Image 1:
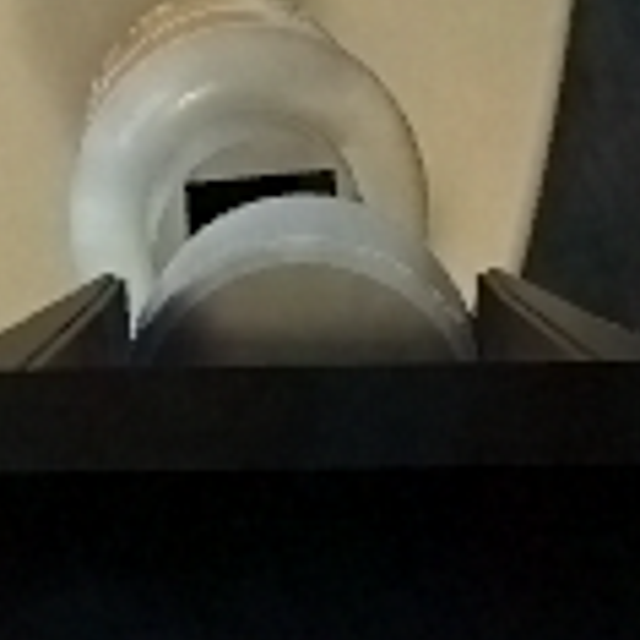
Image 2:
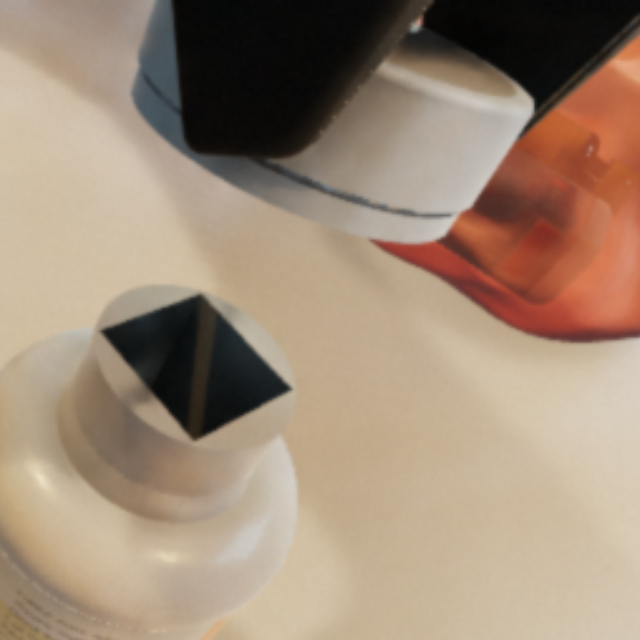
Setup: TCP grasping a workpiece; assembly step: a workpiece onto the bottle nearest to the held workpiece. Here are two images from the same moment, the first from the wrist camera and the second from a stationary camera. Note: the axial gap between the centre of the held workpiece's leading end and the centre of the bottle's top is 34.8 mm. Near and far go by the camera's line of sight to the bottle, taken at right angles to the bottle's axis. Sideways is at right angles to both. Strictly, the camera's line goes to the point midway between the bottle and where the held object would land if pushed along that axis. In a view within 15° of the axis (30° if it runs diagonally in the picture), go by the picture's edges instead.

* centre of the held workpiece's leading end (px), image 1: [305, 363]
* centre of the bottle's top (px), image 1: [265, 254]
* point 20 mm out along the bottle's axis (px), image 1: [279, 300]
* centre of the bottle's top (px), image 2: [197, 360]
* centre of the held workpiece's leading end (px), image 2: [292, 148]
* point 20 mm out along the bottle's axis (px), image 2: [257, 257]
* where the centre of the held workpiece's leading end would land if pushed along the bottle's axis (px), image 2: [180, 351]
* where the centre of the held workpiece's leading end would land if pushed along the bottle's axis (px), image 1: [276, 272]
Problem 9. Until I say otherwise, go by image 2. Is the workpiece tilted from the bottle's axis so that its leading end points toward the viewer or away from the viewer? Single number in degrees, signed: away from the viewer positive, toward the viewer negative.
-10
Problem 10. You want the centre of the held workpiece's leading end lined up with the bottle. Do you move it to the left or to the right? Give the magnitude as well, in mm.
3 mm right
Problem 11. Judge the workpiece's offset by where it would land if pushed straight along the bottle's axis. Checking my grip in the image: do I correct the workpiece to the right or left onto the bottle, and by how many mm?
Right, 3 mm
